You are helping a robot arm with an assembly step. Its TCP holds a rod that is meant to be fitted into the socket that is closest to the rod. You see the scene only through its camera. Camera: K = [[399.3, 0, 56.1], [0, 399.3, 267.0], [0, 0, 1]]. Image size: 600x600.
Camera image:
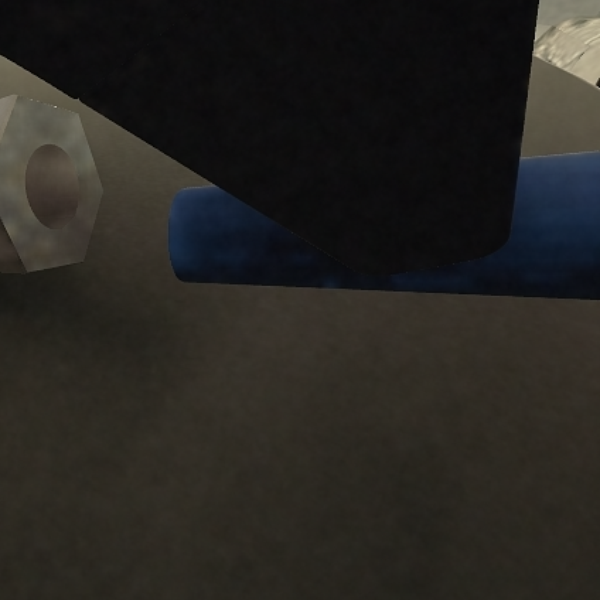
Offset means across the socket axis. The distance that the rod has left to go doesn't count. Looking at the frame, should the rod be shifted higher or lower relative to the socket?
Higher

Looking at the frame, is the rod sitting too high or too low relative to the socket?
Too low

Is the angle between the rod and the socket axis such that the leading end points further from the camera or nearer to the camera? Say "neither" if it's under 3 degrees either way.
nearer

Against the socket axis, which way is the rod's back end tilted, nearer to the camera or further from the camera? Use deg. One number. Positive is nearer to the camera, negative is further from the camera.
-4

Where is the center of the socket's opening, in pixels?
(54, 187)

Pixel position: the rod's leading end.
(176, 236)

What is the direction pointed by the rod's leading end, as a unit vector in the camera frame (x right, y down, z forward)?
[-0.82, -0.03, 0.58]

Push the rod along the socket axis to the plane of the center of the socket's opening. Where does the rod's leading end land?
(53, 237)
